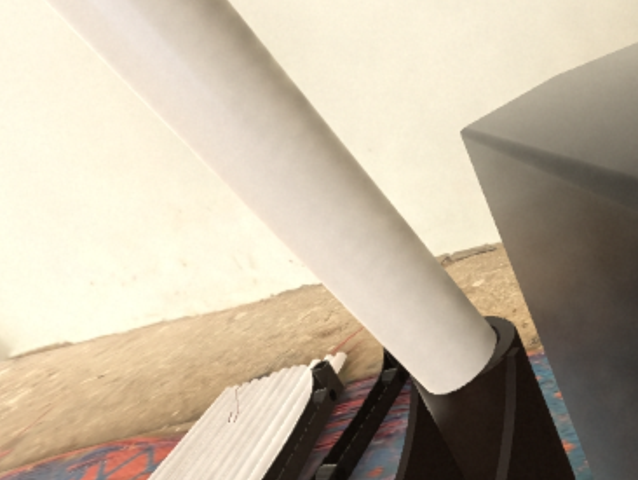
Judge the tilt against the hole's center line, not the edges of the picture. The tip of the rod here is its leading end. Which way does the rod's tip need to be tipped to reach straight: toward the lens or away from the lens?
Toward the lens, by 2°.

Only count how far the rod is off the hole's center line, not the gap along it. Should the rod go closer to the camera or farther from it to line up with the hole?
Farther

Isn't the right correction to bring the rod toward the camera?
No

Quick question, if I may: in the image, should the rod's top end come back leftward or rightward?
It should come back 13° rightward.
